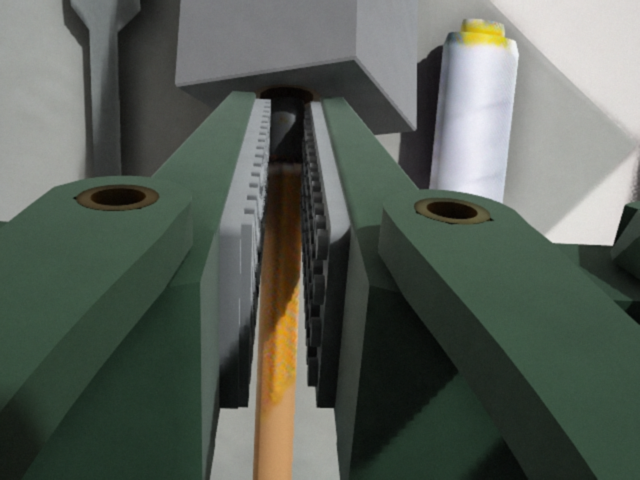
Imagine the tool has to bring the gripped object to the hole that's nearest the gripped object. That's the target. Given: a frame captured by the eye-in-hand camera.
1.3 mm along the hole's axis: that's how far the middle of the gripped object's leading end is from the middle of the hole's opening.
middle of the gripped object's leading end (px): (287, 99)
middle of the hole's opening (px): (287, 97)
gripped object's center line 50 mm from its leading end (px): (277, 344)
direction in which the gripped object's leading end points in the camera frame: [0.04, -1.00, -0.02]
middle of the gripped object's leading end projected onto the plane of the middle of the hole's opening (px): (287, 93)
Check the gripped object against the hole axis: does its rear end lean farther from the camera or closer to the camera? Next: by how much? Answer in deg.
farther, 10°
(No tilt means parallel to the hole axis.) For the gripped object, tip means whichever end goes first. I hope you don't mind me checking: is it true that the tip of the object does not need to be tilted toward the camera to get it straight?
Yes
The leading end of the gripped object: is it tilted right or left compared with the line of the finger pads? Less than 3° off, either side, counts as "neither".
neither
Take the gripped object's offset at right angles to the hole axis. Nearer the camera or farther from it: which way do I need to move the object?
Farther from it.
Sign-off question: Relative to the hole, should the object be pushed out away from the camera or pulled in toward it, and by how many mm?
Out away from the camera, 1.7 mm
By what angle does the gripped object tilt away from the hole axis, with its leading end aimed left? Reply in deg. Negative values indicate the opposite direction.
0
